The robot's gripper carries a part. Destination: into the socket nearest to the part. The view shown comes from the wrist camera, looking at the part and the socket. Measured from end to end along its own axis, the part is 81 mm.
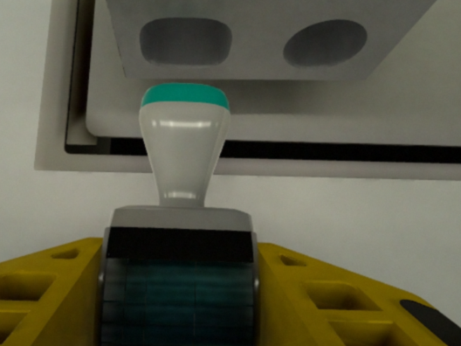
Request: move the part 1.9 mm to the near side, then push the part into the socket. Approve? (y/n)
Yes. It's already straight, so go ahead.

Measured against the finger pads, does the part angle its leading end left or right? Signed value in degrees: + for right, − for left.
0

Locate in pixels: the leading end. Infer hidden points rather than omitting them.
(185, 95)

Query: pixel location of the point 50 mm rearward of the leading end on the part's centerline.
(179, 260)

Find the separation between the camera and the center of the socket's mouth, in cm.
12.1 cm

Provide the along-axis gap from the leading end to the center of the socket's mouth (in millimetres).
17.8 mm

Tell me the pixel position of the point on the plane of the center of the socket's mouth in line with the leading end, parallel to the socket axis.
(185, 49)

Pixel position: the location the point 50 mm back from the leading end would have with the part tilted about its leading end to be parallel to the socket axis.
(186, 261)
